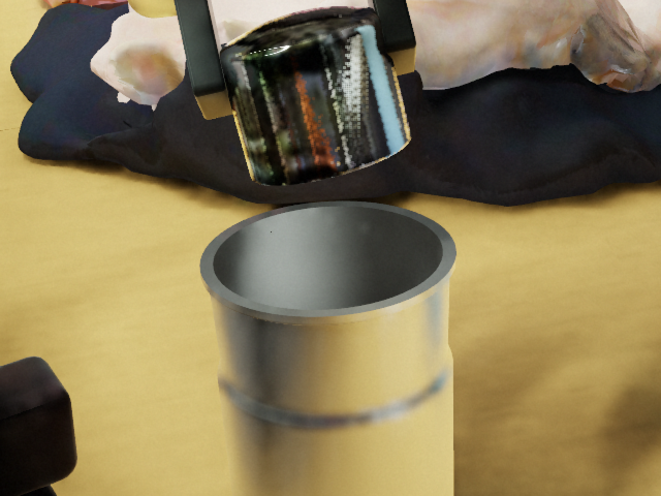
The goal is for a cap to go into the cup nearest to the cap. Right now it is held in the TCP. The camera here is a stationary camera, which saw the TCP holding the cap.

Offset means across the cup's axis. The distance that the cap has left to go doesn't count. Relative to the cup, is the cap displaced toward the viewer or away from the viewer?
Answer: Away from the viewer

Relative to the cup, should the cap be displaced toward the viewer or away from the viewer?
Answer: Toward the viewer

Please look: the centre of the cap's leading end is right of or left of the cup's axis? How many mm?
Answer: 2 mm right

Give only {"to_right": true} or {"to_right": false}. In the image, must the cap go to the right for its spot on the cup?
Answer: {"to_right": false}

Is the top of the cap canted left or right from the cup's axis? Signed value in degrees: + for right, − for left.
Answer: -11

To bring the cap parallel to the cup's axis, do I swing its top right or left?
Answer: Right

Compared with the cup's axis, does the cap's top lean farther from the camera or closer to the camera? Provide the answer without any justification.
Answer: Farther

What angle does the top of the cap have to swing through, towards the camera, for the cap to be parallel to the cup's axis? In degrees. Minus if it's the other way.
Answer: 10

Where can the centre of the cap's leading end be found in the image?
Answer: (331, 158)

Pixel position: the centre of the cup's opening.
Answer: (327, 258)

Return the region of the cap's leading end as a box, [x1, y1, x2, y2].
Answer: [251, 131, 411, 187]

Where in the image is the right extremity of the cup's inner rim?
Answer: (442, 250)

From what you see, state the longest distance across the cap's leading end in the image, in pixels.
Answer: 166

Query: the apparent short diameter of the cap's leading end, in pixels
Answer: 37

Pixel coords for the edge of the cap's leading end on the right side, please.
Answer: (412, 137)

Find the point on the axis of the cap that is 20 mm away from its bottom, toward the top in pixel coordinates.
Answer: (308, 73)

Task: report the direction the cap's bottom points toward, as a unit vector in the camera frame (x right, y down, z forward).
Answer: [0.26, 0.93, 0.27]

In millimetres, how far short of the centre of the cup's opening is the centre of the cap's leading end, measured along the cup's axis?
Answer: 19 mm

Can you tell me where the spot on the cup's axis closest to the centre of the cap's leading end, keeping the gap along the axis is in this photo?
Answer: (322, 179)

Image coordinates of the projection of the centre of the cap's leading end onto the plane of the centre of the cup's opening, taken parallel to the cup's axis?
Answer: (336, 235)

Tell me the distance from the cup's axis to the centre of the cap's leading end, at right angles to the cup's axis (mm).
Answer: 12
